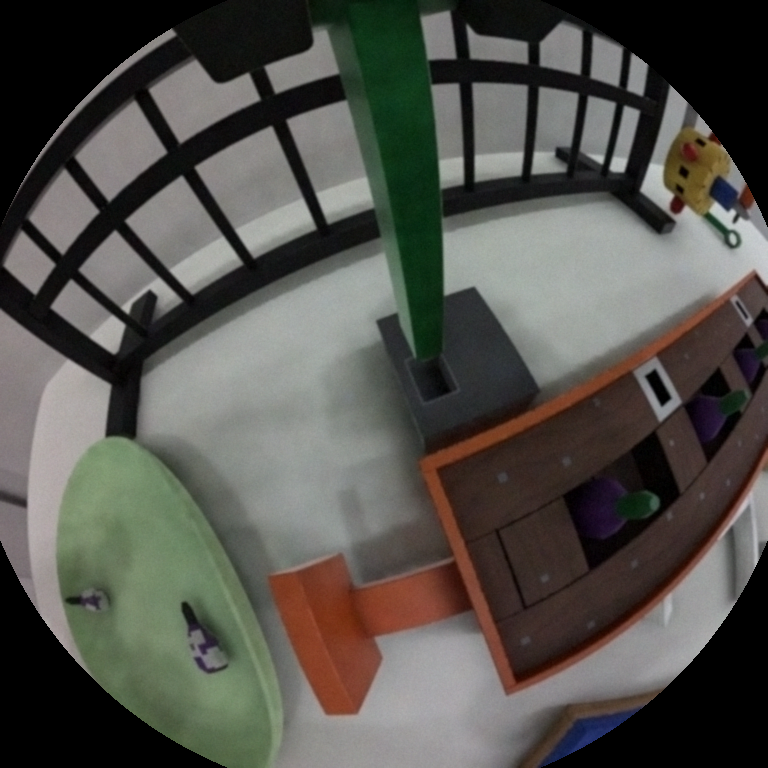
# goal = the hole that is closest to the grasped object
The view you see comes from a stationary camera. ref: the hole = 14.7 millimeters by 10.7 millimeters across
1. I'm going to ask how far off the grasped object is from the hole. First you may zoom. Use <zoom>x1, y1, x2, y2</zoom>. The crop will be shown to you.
<zoom>290, 230, 580, 520</zoom>
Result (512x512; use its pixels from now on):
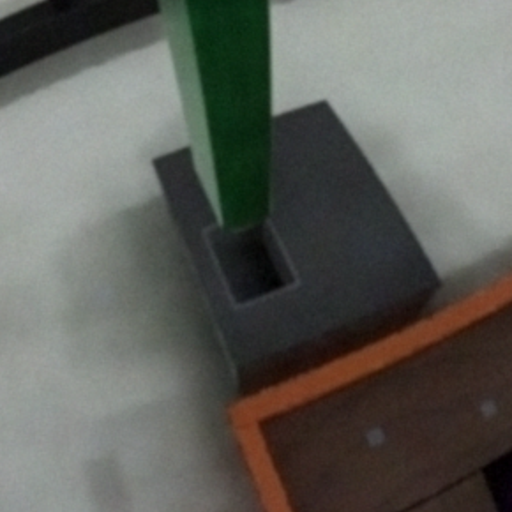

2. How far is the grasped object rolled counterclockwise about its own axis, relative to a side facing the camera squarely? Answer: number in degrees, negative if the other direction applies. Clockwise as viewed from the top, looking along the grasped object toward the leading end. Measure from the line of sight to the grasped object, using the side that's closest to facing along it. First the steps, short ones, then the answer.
Across its leading end, its midline runs from [222, 216] to [246, 207]
Square to the camera, that would run from [222, 213] to [247, 210]
So it's rolled about 17° counterclockwise
=> 17

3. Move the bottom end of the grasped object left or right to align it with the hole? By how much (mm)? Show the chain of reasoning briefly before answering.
Leading end at [234, 211], hole at [249, 256]
Gap along the axis ≈ 20.9 mm
Pushed straight in, it lands at [241, 277]
Its miss has a component of 9.7 px left
Scale that way ≈ 6.03 px/mm
Offset = 9.7 / 6.03 = 1.6 mm
=> 1.6 mm right

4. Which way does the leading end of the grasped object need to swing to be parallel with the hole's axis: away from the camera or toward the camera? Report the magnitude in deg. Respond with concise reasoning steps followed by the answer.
If it were straight, the grasped object would be seen about 31° from end-on
It's seen about 31° from end-on
Its top leans 31 - 31 = 0°
=> 0°

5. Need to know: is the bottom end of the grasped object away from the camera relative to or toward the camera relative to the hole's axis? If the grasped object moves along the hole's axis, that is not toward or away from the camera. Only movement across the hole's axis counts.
Toward

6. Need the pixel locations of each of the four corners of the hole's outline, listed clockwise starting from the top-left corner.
[204, 231], [261, 210], [296, 282], [236, 305]

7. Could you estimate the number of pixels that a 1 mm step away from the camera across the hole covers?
5.4

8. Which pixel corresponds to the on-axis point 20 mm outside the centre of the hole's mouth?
[245, 190]

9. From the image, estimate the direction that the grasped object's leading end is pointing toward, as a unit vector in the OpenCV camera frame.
[0.17, 0.42, 0.89]

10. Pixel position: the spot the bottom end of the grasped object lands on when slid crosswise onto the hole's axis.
[244, 186]

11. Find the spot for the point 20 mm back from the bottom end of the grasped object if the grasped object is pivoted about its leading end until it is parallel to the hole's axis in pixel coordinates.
[221, 103]

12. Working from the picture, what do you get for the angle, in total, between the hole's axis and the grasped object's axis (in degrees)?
1
